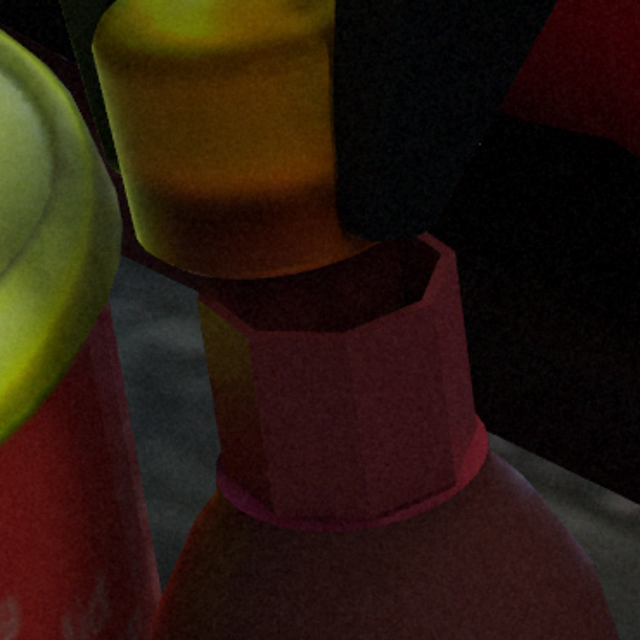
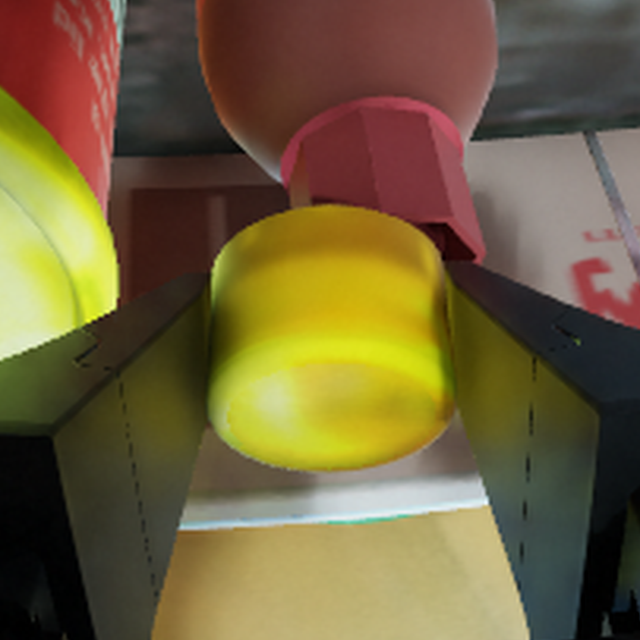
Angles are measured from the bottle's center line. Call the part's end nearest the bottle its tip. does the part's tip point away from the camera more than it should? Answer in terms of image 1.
no

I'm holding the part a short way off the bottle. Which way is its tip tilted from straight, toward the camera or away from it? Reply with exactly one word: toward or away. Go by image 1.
toward

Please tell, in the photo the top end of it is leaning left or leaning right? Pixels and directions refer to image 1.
left

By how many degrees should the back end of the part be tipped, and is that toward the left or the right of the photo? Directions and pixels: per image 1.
4°, toward the right.

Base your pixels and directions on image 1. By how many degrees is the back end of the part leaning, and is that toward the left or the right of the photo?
4°, toward the left.

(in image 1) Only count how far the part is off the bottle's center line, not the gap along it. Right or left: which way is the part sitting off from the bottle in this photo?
left

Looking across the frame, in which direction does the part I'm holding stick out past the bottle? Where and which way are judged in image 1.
To the left.

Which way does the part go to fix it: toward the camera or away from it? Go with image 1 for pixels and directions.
Toward the camera, 11 mm.
